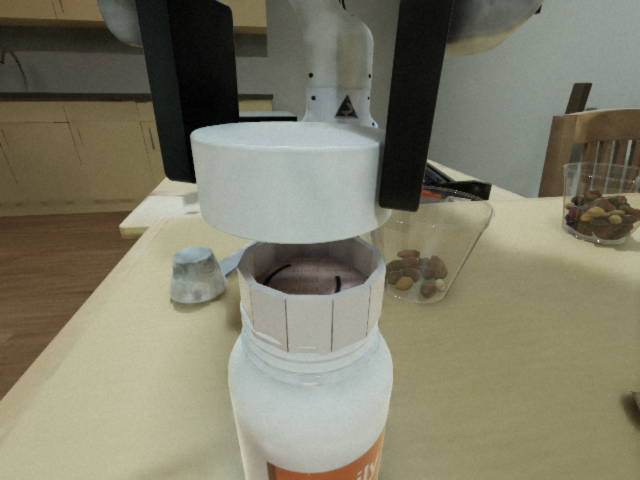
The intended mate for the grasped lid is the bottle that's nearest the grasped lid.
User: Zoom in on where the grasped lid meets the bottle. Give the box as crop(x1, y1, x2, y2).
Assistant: crop(120, 70, 420, 370)
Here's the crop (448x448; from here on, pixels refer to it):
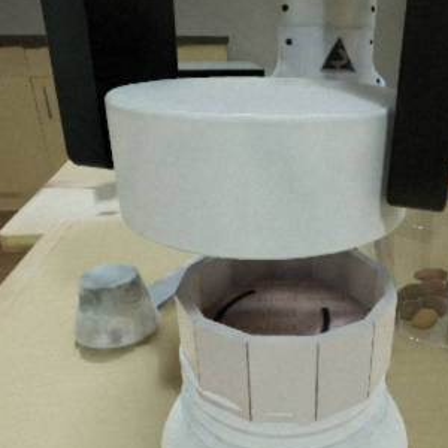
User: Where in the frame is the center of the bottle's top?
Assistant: (287, 279)
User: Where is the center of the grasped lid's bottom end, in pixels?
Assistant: (265, 199)
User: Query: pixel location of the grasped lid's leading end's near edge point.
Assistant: (262, 261)
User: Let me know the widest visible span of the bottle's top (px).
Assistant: 222 px
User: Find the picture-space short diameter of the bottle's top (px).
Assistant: 106 px
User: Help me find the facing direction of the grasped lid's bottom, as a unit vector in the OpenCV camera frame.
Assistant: [-0.02, 0.90, 0.43]
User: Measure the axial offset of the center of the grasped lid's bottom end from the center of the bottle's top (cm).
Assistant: 1.49 cm
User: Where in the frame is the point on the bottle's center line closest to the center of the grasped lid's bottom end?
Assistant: (286, 199)
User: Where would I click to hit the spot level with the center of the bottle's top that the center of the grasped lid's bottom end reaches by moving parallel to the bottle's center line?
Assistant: (267, 280)
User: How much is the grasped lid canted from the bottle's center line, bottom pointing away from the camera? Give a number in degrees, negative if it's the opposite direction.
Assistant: 1
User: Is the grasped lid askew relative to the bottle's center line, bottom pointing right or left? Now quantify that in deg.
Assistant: left, 1 degree
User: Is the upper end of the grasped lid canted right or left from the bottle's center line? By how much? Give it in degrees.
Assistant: right, 1 degree
